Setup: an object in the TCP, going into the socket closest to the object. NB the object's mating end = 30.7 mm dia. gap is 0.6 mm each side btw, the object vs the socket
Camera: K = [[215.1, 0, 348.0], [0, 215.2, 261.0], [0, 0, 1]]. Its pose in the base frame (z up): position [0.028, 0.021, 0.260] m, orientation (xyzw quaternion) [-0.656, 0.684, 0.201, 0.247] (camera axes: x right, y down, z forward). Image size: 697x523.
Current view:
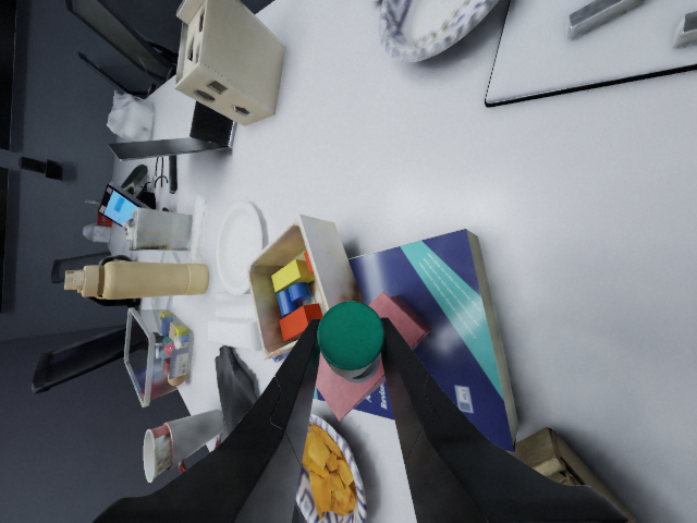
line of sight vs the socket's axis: 10 deg
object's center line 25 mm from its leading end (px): (348,345)
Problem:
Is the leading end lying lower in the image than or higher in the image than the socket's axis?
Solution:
higher
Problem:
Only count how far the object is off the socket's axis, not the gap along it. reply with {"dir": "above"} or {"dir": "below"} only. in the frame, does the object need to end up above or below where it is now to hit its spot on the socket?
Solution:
{"dir": "below"}
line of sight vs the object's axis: 9 deg
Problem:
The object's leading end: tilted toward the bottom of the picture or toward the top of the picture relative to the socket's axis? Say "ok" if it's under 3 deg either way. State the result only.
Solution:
down
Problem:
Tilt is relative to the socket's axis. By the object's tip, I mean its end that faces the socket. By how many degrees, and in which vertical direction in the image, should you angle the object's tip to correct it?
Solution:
8° up
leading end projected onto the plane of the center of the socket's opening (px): (355,353)
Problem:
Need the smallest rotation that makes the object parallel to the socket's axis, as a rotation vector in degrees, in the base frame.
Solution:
[-10, -9, 0]
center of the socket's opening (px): (356,356)
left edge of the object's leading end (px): (326,352)
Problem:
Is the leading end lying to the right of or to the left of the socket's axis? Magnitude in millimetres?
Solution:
0.7 mm left
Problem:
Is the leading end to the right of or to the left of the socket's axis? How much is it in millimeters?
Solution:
0.7 mm left
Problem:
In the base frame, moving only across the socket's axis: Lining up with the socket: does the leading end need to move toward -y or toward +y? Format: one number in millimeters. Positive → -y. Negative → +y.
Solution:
0.9
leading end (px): (349,352)
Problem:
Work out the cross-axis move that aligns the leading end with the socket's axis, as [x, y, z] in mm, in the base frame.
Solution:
[-1.6, -0.9, 0.2]
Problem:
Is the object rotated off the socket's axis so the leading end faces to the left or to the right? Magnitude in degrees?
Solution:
12 deg left
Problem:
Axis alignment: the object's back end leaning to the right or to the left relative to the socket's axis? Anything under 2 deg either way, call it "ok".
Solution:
right
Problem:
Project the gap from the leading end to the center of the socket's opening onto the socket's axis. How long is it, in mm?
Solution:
Unclear when looking along the axis: probably 10 to 30 mm. A side view would help.
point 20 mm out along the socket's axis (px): (351,355)
